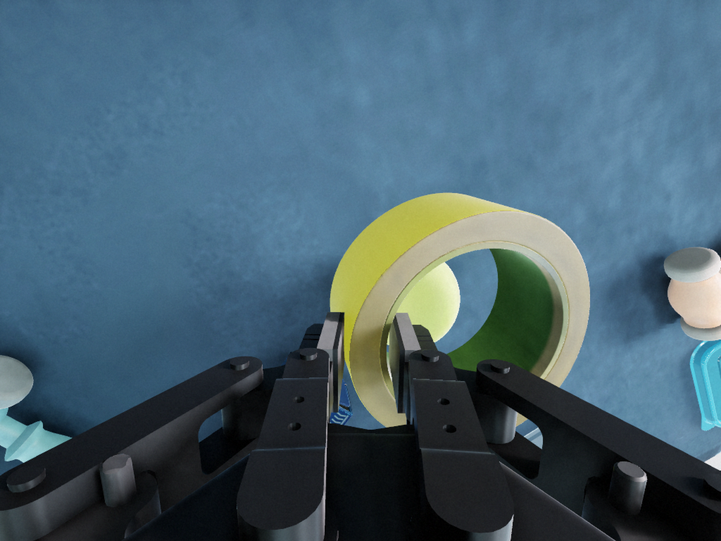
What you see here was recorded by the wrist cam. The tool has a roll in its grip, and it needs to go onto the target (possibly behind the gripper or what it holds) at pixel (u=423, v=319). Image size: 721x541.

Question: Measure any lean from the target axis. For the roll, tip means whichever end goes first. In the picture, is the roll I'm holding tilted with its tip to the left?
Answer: Yes
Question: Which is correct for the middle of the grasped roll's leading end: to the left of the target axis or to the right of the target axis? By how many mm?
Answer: 2.2 mm left
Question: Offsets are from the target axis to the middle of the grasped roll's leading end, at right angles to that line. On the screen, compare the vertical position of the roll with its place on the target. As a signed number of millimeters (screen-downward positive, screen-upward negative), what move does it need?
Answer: +21.3 mm
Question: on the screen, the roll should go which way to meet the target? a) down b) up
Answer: a
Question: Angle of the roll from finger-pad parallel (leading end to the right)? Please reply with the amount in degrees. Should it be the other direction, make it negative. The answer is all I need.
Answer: -13
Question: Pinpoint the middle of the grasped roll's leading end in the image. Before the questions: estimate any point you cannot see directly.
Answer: [430, 293]
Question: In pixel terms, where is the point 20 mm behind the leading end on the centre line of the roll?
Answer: [447, 309]
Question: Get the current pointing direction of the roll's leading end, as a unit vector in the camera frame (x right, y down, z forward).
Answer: [-0.22, -0.31, 0.92]
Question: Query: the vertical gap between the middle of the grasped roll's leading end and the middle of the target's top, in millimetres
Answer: 14.4
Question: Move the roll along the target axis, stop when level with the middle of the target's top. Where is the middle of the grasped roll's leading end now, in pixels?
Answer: [421, 284]
